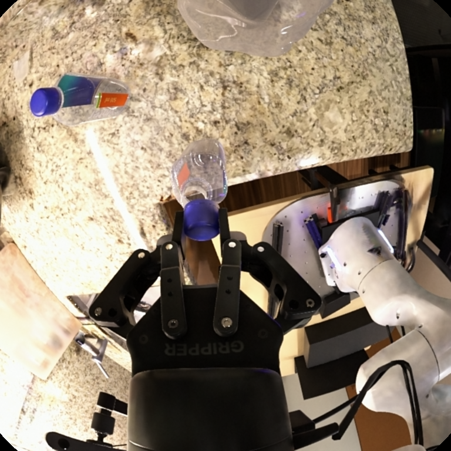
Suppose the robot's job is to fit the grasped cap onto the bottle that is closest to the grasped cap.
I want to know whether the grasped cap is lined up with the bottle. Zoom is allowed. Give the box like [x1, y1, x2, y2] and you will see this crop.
[150, 160, 250, 260]
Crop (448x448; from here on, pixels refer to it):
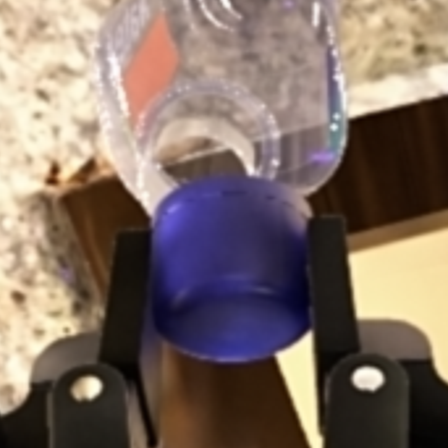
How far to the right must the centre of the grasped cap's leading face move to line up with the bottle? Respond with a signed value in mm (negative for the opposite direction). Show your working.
Leading end at [232, 222], bottle at [197, 184]
Gap along the axis ≈ 15.6 mm
Pushed straight on, it lands at [237, 186]
Its miss has a component of 39.8 px to the right
Scale that way ≈ 4.86 px/mm
Offset = 39.8 / 4.86 = 8.2 mm
Answer: -8.2
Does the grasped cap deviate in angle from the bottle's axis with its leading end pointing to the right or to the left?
Left
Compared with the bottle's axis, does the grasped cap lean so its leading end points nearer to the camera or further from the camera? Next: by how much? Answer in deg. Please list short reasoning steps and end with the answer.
If it were straight, the grasped cap would be seen about 28° from end-on
It's seen about 56° from end-on
Its back end leans 56 - 28 = 28° further from the camera, so its leading end points nearer to the camera
Answer: 28 degrees nearer
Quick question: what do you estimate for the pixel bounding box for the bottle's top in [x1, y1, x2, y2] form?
[137, 128, 258, 238]
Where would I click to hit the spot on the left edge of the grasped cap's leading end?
[151, 217]
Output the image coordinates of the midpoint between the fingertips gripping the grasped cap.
[235, 261]
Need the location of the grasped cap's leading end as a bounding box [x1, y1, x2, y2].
[151, 173, 312, 264]
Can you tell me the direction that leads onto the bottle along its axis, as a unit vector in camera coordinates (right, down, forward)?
[-0.02, -0.53, 0.85]
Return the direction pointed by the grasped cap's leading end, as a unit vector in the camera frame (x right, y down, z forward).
[-0.08, -0.87, 0.49]
